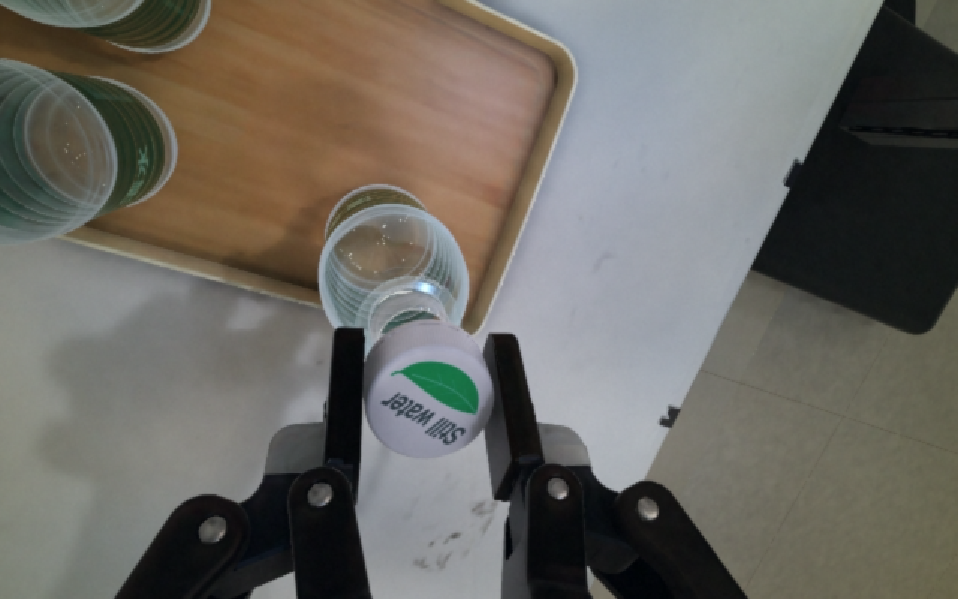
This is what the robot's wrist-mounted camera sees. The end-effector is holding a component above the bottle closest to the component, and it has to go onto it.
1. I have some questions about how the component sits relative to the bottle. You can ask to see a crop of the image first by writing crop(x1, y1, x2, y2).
crop(280, 260, 500, 480)
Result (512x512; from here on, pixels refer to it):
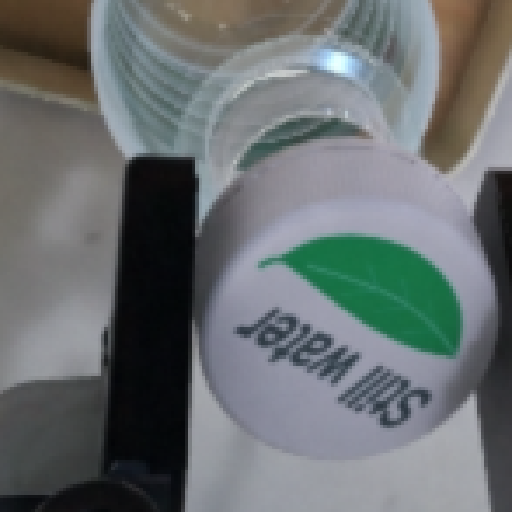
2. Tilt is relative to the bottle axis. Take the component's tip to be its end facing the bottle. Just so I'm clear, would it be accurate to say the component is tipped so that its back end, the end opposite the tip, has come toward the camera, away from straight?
No
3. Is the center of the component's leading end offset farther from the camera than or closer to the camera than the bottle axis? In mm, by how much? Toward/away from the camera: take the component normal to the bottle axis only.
0.0 mm
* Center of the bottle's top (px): (314, 197)
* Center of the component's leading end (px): (336, 267)
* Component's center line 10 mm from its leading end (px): (347, 311)
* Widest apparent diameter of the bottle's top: 198 px
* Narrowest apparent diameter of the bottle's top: 179 px
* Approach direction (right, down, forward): [-0.22, -0.29, 0.93]
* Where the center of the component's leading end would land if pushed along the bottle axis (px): (314, 197)
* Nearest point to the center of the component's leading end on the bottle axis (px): (337, 267)
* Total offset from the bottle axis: 0.1 mm
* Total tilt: 4 degrees
